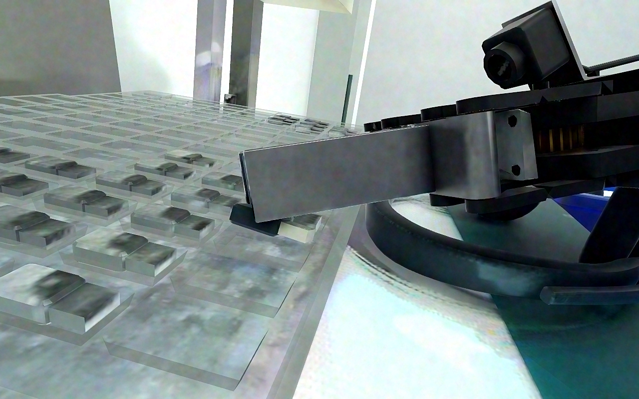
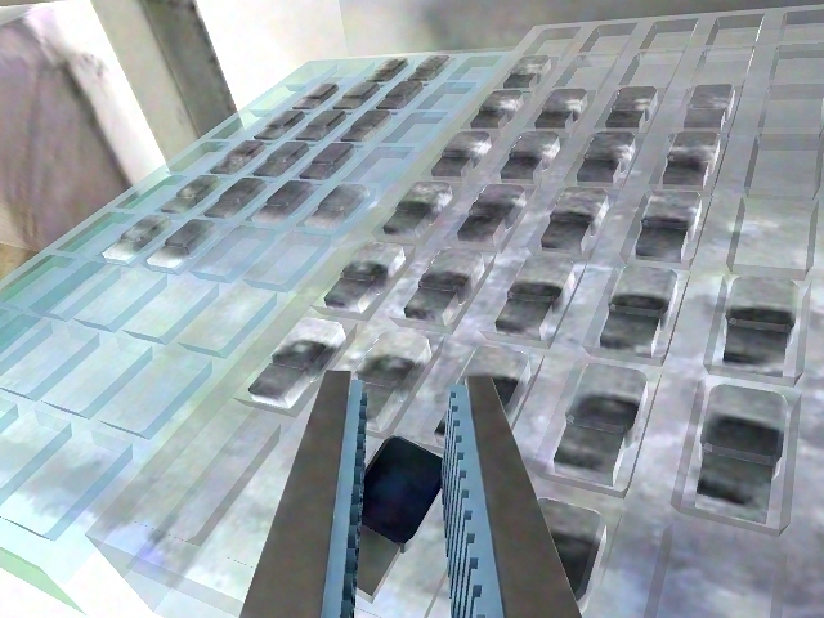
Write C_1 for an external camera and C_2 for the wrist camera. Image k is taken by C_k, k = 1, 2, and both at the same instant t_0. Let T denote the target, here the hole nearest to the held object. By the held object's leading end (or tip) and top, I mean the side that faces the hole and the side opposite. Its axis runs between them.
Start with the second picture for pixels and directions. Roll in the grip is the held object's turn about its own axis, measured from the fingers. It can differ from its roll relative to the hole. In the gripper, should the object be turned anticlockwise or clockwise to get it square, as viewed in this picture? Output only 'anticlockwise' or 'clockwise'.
anticlockwise
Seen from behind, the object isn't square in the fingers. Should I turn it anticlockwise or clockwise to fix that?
anticlockwise
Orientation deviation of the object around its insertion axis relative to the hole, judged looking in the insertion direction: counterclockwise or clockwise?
clockwise
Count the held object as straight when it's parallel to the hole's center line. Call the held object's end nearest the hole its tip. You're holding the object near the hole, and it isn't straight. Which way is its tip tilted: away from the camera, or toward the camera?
away
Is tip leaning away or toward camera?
away
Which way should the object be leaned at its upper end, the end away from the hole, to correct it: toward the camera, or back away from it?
Back away from it
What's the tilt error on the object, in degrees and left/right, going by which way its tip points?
9° left
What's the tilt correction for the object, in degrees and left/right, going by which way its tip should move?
9° right
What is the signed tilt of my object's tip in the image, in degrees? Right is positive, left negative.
-9°
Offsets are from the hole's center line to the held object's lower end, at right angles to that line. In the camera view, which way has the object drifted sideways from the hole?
To the left
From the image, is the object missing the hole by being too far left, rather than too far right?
Yes
